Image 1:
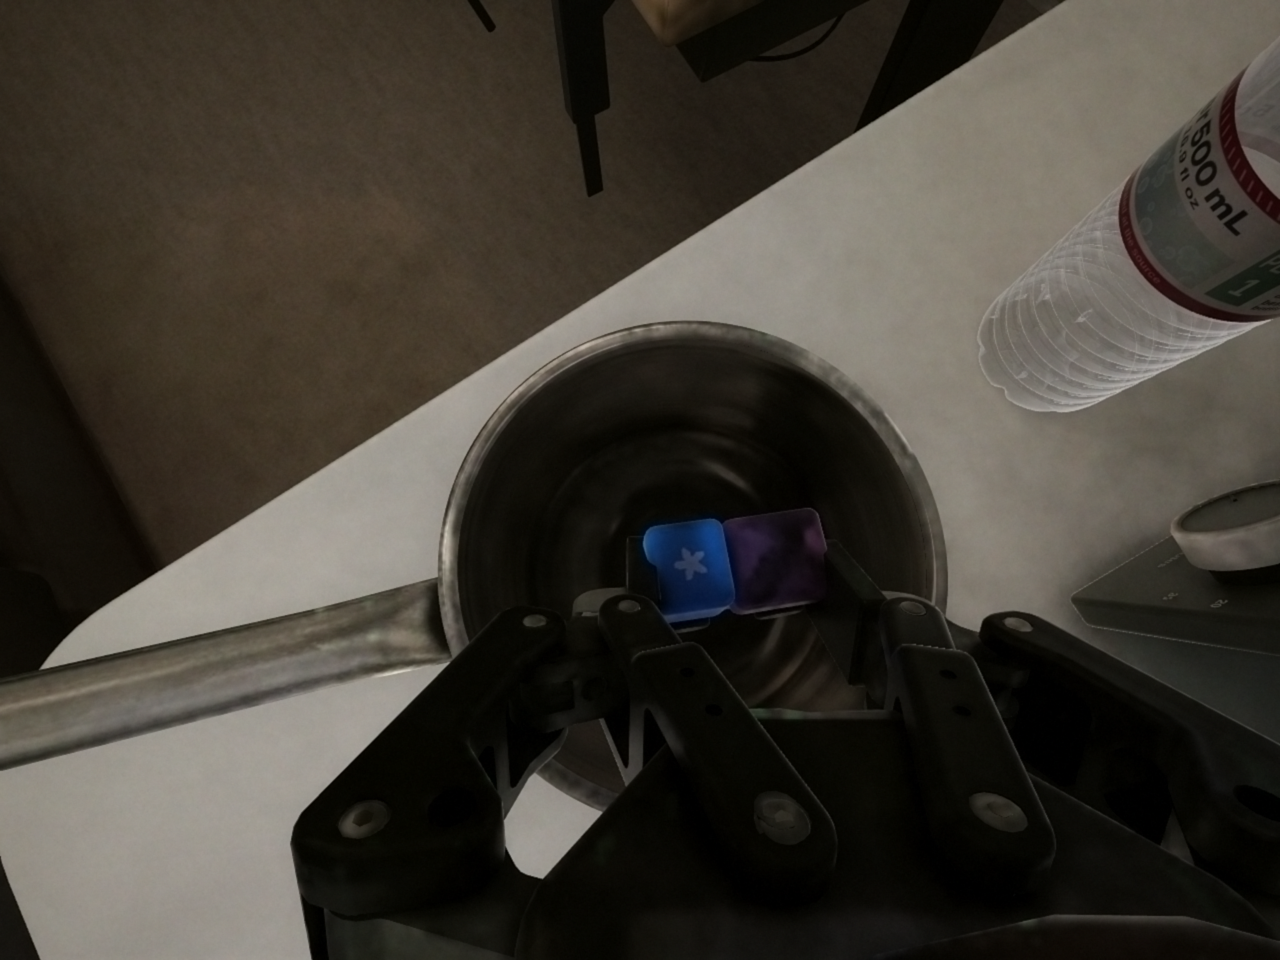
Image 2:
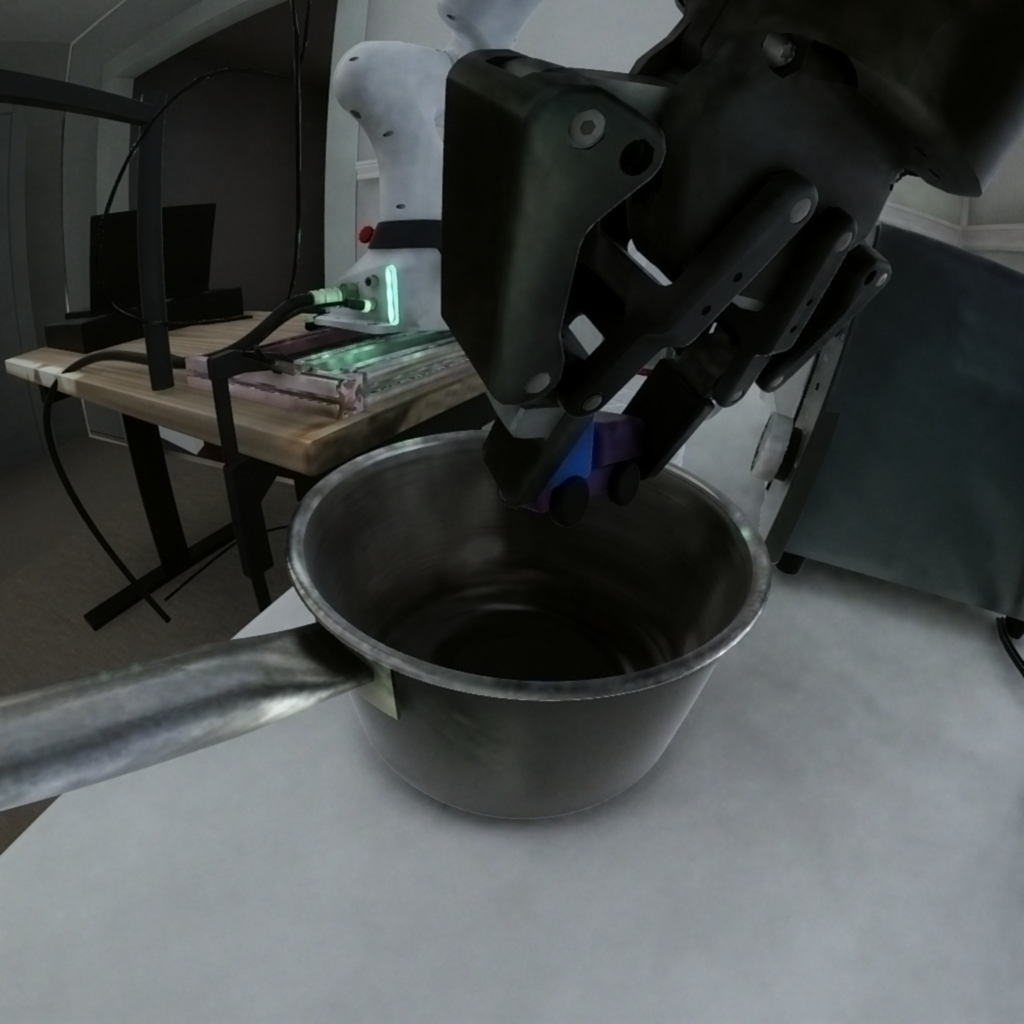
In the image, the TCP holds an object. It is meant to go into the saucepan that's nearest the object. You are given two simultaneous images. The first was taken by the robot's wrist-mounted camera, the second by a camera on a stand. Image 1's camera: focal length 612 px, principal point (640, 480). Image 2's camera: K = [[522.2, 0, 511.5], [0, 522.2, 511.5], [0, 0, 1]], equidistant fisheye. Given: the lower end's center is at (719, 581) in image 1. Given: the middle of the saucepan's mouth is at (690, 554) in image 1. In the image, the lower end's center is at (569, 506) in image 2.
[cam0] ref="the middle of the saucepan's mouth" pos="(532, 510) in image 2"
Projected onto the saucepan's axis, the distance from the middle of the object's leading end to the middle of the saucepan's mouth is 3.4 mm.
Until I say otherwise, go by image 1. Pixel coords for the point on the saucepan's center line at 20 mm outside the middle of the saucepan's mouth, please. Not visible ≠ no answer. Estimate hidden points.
(695, 547)
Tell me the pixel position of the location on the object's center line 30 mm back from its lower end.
(739, 557)
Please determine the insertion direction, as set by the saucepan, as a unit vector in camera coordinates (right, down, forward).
[0.02, 0.21, 0.98]
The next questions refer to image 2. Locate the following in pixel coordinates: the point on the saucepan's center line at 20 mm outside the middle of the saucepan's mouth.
(537, 453)
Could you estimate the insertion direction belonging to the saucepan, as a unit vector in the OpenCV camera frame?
[-0.05, 0.88, 0.48]
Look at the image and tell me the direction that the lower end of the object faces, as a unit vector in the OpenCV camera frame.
[-0.02, 0.94, 0.33]
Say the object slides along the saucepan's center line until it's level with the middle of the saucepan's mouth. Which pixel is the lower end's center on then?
(568, 515)
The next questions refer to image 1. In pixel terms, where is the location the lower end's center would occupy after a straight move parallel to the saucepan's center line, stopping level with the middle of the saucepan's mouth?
(718, 581)
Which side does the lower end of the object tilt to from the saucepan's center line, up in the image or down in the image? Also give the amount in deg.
Down, 9 deg
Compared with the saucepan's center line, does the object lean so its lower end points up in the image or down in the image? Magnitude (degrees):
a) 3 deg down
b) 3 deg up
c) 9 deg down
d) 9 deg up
c
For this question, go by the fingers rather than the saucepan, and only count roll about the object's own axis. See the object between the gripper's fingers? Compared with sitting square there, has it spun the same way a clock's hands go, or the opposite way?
It has spun the opposite way to a clock's hands, by 9°.
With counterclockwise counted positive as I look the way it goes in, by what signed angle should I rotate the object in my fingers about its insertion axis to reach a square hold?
-9°
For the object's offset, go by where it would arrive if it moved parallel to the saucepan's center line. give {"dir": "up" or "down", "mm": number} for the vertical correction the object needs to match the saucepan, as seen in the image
{"dir": "up", "mm": 8.4}
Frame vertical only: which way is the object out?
Toward the bottom
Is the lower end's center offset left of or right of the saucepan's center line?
Right
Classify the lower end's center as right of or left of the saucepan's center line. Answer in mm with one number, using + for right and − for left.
8.1
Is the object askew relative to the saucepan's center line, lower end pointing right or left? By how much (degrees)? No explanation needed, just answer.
Left, 4 deg
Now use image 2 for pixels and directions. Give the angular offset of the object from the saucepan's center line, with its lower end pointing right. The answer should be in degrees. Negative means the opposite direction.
3
